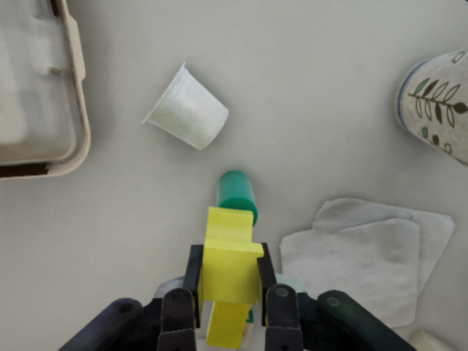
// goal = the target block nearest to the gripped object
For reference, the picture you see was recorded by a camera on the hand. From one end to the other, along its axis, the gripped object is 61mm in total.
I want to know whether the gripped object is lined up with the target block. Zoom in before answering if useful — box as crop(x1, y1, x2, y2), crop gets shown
crop(160, 170, 310, 320)
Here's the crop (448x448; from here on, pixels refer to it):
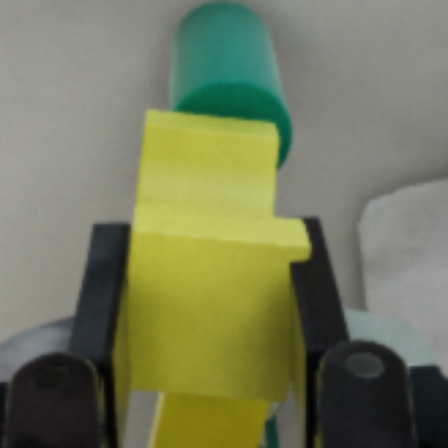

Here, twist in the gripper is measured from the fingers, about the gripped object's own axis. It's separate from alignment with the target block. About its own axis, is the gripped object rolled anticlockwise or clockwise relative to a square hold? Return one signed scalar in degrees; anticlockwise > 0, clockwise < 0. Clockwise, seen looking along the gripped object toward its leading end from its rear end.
-8

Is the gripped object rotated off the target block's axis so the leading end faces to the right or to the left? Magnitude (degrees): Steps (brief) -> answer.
Leading end at (203, 176)
50 mm back along its center line: (210, 286)
If it were straight, that would be at (206, 310)
The difference has a component of 4.9 px to the right
At about 5.68 px/mm, that's 4.9 / 5.68 = 0.9 mm
Its rear end leans asin(0.9 / 50) = 1° that way, so its leading end points to the left
=> 1 degree left

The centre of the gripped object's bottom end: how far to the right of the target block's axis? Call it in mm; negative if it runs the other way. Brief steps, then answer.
Leading end at (203, 176), target block at (230, 138)
Gap along the axis ≈ 2.0 mm
Pushed straight on, it lands at (203, 172)
Its miss has a component of 28.4 px to the left
Scale that way ≈ 4.4 px/mm
Offset = 28.4 / 4.4 = 6.5 mm
=> -6.5

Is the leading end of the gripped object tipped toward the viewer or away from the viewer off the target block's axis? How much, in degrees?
5 degrees away

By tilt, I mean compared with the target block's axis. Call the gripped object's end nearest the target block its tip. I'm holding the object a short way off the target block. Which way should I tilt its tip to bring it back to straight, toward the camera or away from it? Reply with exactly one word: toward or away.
toward

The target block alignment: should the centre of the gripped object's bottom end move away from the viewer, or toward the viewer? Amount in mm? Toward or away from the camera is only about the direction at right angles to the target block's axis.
8.2 mm toward

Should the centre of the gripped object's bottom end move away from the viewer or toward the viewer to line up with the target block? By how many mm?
8.2 mm toward

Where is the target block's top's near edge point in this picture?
(227, 79)

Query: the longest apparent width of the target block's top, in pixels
125

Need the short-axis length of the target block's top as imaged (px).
113

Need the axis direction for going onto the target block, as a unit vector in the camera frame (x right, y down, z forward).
[-0.03, -0.31, 0.95]

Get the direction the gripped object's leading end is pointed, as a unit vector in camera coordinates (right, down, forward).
[-0.04, -0.22, 0.97]

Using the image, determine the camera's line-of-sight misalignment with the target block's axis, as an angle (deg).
26

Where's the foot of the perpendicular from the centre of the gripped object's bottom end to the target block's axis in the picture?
(230, 142)

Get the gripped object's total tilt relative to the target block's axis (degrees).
5
